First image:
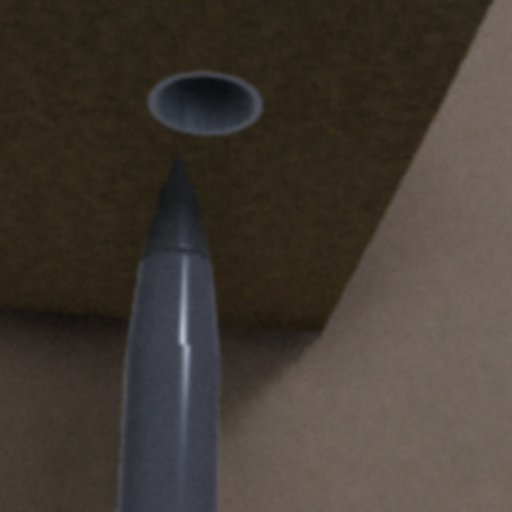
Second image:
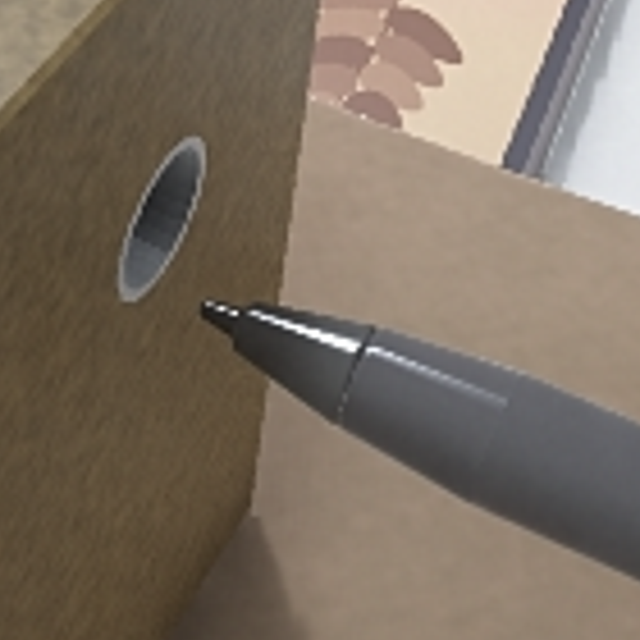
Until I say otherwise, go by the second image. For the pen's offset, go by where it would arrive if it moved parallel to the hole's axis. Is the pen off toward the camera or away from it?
away
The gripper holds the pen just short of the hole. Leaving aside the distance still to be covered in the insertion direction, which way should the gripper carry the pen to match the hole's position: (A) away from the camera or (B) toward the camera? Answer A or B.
B
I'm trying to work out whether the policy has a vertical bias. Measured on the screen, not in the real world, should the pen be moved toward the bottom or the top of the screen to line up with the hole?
Top
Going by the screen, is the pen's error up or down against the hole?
The error is down on the screen.
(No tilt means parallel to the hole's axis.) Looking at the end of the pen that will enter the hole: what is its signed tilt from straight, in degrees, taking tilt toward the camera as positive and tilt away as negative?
2.9°
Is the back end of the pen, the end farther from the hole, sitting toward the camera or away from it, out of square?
Away from it
